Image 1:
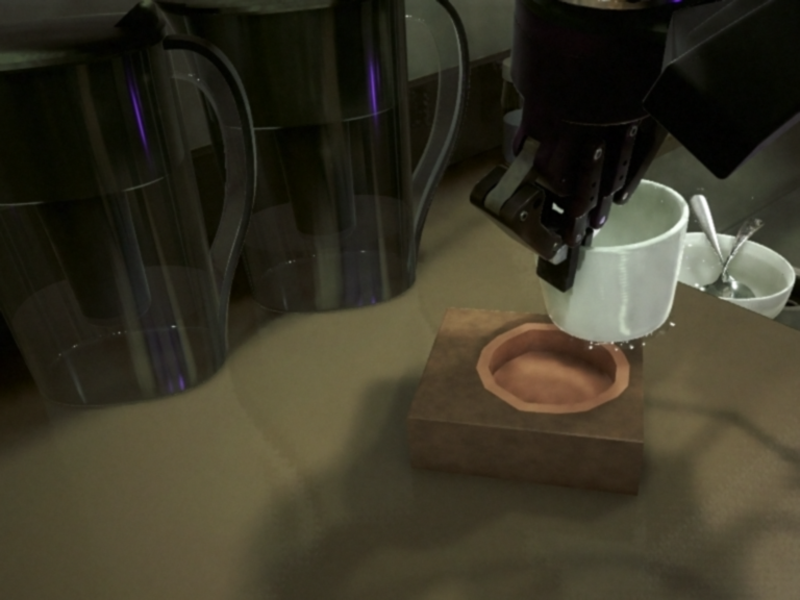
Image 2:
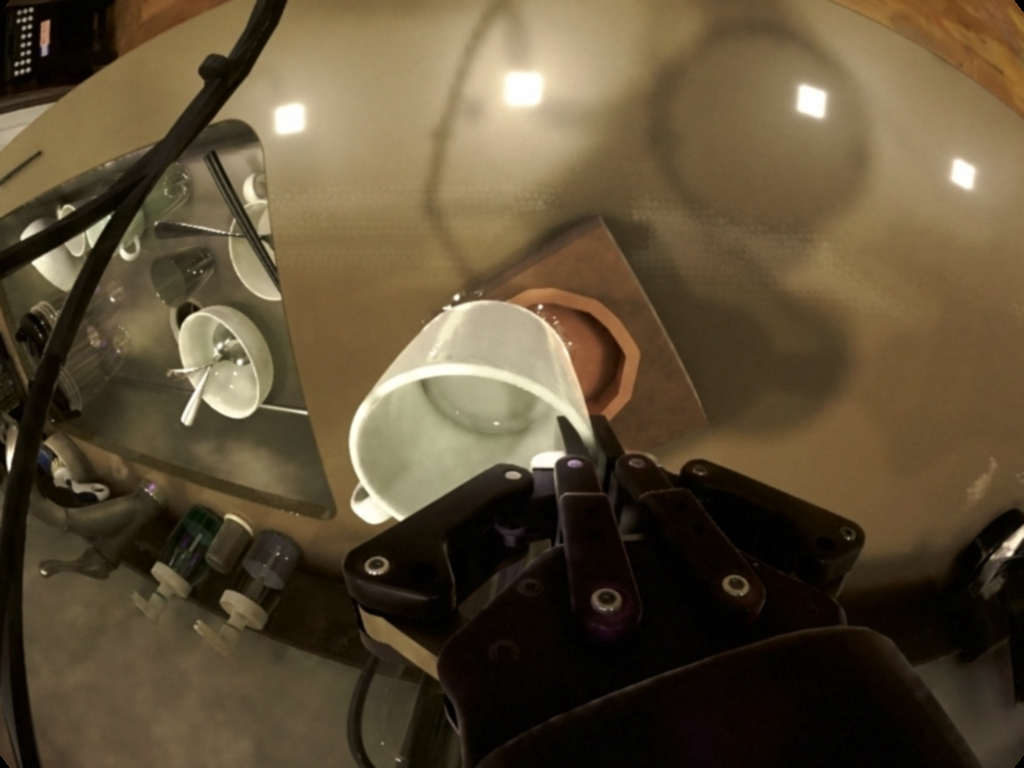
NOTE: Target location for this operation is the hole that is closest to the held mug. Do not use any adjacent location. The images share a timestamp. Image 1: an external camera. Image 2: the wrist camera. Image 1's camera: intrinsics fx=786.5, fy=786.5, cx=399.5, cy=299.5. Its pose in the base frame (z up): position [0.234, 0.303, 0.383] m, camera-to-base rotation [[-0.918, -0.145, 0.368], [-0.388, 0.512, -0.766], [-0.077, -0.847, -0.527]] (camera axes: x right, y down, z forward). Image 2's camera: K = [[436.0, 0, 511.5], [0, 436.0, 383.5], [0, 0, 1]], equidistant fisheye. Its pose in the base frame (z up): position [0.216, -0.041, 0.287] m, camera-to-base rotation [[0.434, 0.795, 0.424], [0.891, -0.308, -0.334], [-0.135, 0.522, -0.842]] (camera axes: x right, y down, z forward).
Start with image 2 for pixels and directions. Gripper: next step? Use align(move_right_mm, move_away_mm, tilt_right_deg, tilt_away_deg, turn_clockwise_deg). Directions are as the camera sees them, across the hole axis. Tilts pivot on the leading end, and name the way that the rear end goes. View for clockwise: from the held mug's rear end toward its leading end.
align(30.7, 15.2, -4, -2, 0)
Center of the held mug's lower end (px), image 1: x=607, y=311
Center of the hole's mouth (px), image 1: x=551, y=364
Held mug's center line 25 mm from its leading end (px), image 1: x=606, y=277
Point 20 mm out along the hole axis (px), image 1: x=551, y=339
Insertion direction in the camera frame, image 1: [0.08, 0.85, 0.53]
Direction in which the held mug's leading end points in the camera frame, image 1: [0.15, 0.83, 0.53]
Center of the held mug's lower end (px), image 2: x=492, y=368
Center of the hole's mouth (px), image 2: x=553, y=371
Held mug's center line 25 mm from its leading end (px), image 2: x=486, y=399
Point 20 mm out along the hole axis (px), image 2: x=550, y=390
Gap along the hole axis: 35.8 mm
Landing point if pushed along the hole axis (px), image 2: x=504, y=336
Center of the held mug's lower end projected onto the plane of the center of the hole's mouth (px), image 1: x=603, y=358
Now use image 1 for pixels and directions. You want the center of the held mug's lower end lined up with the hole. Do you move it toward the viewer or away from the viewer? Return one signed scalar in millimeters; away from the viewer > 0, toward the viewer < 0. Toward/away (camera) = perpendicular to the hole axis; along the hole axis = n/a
-10.3
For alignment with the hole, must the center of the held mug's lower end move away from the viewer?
No
